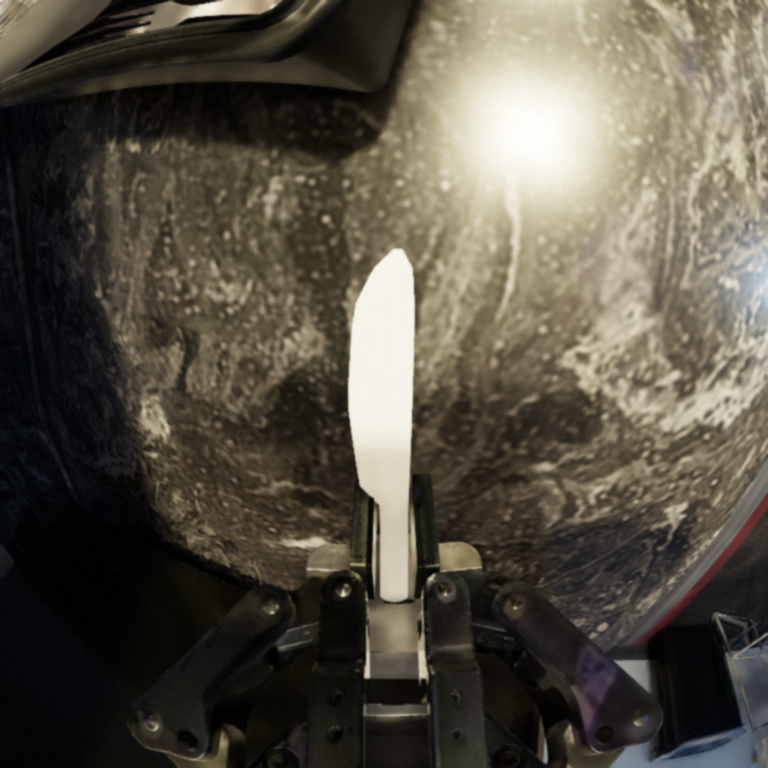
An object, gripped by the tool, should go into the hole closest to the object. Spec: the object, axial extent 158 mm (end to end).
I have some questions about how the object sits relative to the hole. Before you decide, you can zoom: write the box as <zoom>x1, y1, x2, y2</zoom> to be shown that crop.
<zoom>350, 520, 450, 620</zoom>
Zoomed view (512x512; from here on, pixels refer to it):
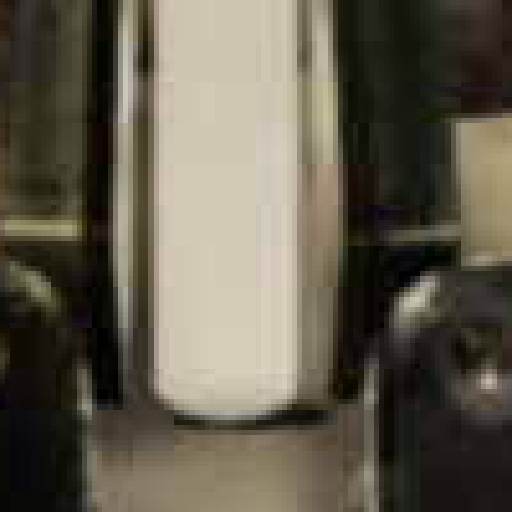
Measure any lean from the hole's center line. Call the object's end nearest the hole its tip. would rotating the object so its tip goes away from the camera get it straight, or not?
no
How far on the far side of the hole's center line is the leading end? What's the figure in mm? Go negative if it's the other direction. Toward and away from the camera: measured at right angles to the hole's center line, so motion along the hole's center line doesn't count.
0.4
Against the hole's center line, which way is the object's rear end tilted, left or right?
Right
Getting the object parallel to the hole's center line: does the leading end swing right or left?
Right
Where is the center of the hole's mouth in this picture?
(250, 419)
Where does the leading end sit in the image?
(226, 414)
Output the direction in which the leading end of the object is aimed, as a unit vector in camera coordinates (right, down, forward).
[0.04, 0.82, 0.57]
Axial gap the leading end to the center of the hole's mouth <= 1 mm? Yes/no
Yes
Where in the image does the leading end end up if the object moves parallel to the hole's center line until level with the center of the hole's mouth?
(227, 418)
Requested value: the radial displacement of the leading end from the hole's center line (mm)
2.2 mm
